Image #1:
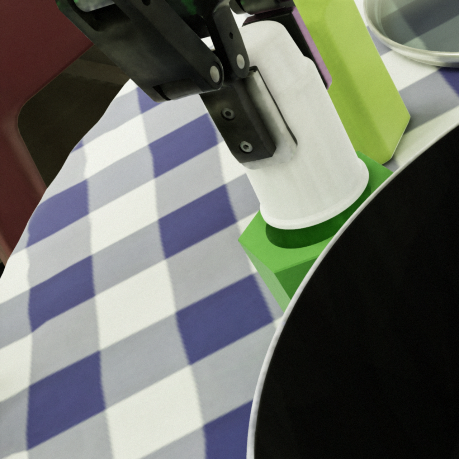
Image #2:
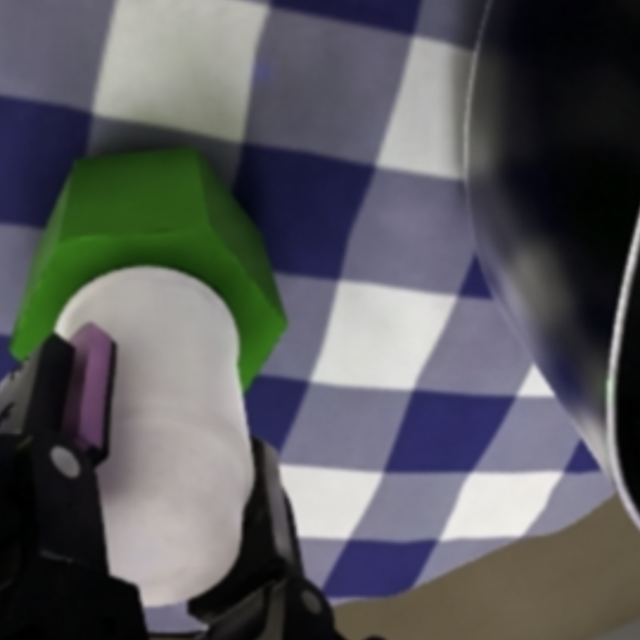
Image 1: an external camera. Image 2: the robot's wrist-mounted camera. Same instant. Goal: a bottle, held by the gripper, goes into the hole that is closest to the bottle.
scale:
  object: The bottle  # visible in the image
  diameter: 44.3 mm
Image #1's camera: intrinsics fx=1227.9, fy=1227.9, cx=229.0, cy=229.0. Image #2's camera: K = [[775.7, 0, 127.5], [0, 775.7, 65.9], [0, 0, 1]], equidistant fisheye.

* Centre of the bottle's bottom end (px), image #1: [315, 193]
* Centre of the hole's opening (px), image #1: [317, 208]
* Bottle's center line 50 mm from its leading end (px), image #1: [264, 86]
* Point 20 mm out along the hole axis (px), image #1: [294, 169]
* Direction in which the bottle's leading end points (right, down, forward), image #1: [0.40, 0.77, 0.50]
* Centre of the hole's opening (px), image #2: [147, 341]
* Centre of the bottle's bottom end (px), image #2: [145, 348]
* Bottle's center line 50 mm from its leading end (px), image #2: [146, 482]
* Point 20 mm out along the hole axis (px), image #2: [147, 390]
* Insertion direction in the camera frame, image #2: [0.02, -0.25, 0.97]
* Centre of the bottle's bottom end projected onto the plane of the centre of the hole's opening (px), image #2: [145, 334]
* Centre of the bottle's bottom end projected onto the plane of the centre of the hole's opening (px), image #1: [321, 205]
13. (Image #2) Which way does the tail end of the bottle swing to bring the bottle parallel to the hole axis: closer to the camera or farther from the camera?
Farther
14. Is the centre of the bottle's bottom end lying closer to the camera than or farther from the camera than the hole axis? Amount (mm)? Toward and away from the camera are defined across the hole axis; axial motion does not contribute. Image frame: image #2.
Closer, 2.1 mm
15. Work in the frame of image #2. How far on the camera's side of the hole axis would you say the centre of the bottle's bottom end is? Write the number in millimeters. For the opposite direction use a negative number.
2.1
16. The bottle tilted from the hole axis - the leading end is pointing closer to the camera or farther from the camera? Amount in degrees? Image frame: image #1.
0°
